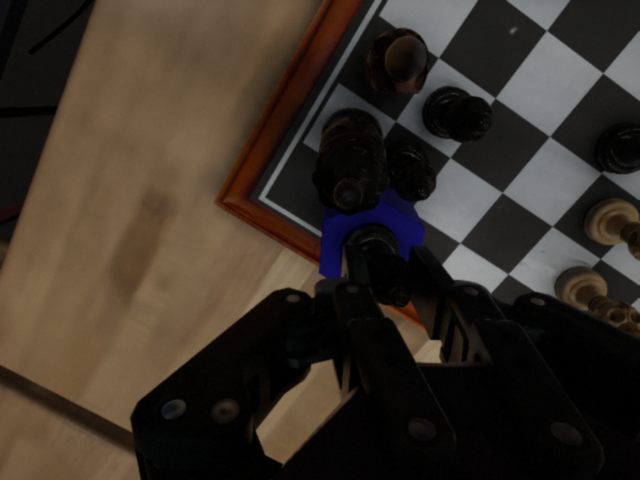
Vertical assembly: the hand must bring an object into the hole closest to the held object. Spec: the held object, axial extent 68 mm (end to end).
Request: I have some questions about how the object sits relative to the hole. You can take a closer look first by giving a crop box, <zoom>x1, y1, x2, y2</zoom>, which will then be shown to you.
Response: <zoom>280, 200, 470, 390</zoom>
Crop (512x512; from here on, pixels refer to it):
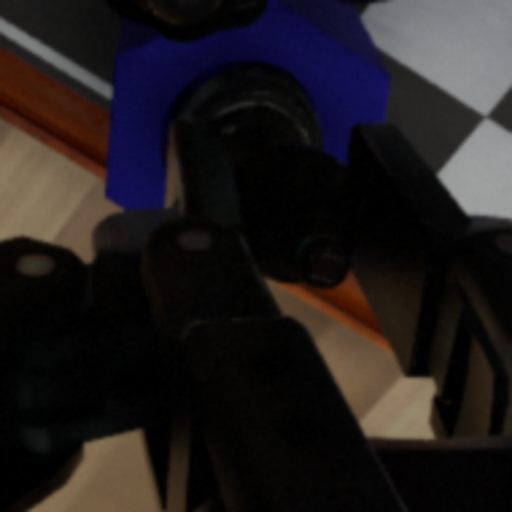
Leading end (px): (248, 145)
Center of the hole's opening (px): (243, 141)
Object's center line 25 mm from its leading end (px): (269, 179)
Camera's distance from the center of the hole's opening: 21.1 cm
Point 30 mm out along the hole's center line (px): (250, 210)
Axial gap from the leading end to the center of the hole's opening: 0.005 m
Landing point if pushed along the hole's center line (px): (247, 136)
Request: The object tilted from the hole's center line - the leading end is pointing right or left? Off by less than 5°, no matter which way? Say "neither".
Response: Left
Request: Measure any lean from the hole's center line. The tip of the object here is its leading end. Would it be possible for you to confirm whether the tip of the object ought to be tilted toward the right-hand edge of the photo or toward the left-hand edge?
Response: It ought to be tilted toward the right-hand edge.
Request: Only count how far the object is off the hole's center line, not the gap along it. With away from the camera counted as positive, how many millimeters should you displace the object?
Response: 1 mm
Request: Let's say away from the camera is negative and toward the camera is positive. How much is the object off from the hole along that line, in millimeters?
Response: +1 mm
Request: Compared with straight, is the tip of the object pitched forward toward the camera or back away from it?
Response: The tip is pitched back away from the camera.
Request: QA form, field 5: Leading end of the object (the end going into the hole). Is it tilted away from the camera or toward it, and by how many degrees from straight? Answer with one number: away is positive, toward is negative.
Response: 9.3°
